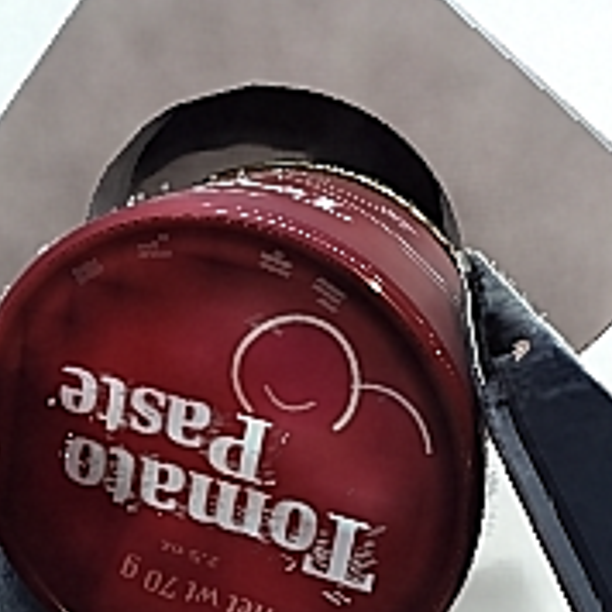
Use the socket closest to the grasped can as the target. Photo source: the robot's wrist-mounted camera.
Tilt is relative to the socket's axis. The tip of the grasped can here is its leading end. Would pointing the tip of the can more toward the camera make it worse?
No
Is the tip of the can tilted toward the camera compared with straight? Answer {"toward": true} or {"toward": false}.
{"toward": false}
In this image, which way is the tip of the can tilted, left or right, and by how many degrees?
Right, 10.4 degrees
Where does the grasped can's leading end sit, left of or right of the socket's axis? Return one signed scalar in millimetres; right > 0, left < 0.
5.0
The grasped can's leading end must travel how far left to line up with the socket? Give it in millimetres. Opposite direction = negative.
5.0
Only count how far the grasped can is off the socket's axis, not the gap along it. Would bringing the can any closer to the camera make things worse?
No
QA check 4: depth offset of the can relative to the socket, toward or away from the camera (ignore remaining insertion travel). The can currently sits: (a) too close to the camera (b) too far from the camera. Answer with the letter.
b
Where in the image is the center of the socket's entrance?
[271, 280]
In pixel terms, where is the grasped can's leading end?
[292, 353]
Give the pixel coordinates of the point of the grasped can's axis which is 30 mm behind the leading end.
[227, 438]
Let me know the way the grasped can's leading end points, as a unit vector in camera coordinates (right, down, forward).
[0.26, -0.20, 0.95]
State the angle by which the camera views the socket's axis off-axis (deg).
18.7 degrees
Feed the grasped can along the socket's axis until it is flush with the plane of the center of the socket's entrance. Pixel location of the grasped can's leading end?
[295, 334]
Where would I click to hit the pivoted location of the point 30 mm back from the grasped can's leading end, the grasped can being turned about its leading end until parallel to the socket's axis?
[274, 468]
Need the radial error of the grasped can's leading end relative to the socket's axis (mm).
9.1 mm
